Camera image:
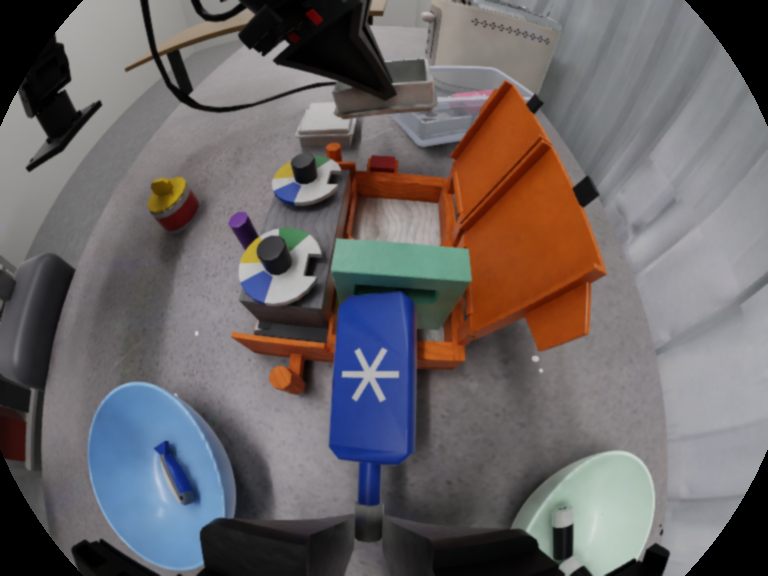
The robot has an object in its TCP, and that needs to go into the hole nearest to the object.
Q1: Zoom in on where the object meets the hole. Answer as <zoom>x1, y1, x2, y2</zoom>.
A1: <zoom>220, 206, 590, 576</zoom>
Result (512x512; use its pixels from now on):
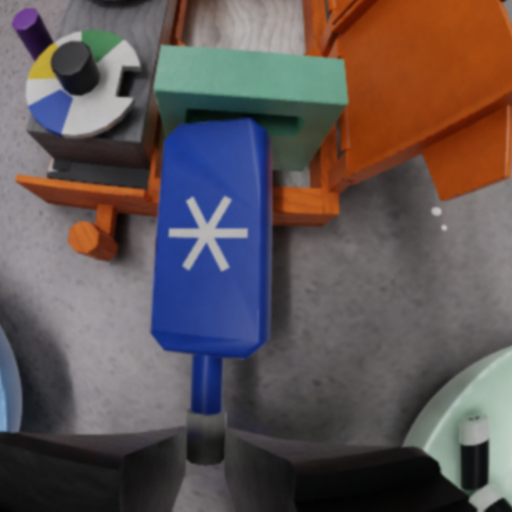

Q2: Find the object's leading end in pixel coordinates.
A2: (218, 125)

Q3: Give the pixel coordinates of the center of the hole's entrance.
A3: (242, 123)

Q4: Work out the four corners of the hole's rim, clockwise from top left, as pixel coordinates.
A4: (182, 108), (306, 117), (296, 136), (185, 128)

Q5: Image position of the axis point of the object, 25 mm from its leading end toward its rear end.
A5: (215, 189)

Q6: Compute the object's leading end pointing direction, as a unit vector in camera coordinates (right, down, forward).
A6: [0.03, -0.91, 0.42]

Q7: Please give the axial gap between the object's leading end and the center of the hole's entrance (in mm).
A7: 1.3

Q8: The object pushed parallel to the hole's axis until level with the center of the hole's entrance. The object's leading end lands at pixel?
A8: (218, 122)

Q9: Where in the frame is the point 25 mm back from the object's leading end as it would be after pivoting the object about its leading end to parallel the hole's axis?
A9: (212, 188)

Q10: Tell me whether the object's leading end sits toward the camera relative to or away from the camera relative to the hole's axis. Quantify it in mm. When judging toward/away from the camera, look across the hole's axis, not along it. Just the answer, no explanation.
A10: 0.5 mm away

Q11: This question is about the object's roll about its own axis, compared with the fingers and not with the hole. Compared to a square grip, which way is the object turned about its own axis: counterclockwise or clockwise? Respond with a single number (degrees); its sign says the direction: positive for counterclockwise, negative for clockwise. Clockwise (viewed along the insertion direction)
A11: 19

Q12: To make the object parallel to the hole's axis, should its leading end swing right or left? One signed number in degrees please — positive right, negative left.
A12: 2

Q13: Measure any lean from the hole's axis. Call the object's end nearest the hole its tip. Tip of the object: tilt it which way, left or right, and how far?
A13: 2° to the right

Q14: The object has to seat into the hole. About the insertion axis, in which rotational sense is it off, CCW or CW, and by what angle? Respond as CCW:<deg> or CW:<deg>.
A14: CCW:19

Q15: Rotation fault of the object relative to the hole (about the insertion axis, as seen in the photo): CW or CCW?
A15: CCW
